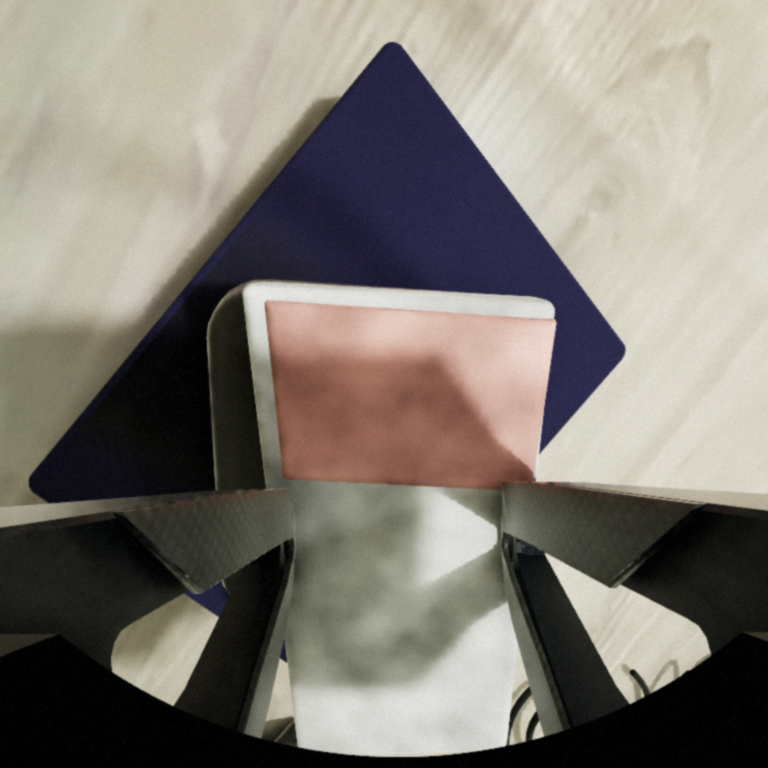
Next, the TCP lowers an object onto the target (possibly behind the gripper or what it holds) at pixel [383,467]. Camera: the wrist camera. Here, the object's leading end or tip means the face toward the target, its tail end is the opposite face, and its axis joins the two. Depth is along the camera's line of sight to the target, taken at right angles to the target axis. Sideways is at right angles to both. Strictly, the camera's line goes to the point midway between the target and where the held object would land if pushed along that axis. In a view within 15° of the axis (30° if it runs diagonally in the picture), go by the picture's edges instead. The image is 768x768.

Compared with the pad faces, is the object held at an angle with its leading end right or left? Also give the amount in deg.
0°

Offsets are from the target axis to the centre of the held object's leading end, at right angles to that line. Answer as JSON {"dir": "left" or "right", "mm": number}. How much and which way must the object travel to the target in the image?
{"dir": "right", "mm": 0.8}

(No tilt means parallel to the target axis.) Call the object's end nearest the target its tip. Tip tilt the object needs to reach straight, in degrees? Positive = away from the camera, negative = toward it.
-7°

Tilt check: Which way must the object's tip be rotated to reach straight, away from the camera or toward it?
The tip must be rotated 7° toward the camera.

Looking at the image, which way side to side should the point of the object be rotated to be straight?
Left

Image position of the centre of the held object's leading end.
(406, 526)

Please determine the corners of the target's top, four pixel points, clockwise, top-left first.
(212, 293), (550, 306), (504, 589), (225, 619)

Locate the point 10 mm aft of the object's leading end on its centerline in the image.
(408, 556)

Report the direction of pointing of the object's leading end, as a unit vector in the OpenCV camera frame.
[0.02, -0.26, 0.97]

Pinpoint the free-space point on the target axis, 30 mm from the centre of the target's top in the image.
(416, 537)

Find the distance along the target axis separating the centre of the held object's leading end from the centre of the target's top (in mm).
26.1

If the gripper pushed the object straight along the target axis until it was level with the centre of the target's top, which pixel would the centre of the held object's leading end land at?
(380, 467)

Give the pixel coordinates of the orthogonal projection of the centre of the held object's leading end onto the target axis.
(410, 525)

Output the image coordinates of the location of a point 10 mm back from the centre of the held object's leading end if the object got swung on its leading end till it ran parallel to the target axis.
(420, 557)
